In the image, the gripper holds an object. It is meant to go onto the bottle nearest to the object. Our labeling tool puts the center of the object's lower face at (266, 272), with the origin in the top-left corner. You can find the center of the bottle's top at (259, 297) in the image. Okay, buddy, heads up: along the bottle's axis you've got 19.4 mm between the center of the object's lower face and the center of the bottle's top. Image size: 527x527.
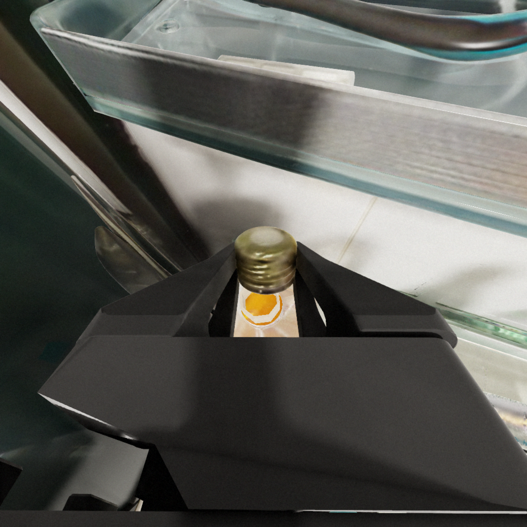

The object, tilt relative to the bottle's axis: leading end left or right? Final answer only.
Left
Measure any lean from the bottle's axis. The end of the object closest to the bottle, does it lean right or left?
It leans left.
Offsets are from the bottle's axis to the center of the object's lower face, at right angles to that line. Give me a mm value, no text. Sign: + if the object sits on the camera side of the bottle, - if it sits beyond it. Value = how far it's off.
-6.3
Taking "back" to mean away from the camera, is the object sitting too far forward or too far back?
too far back
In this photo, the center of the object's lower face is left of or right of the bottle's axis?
Right
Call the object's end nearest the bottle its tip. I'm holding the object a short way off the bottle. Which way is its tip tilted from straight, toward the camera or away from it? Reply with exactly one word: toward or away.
toward
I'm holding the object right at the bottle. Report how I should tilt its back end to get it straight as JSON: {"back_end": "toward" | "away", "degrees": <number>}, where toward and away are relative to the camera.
{"back_end": "toward", "degrees": 24}
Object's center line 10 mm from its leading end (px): (266, 256)
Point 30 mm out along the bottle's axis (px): (254, 279)
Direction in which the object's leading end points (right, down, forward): [0.00, 0.75, 0.66]
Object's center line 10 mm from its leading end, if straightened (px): (265, 264)
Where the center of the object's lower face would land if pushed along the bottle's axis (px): (267, 285)
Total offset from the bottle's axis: 8.6 mm
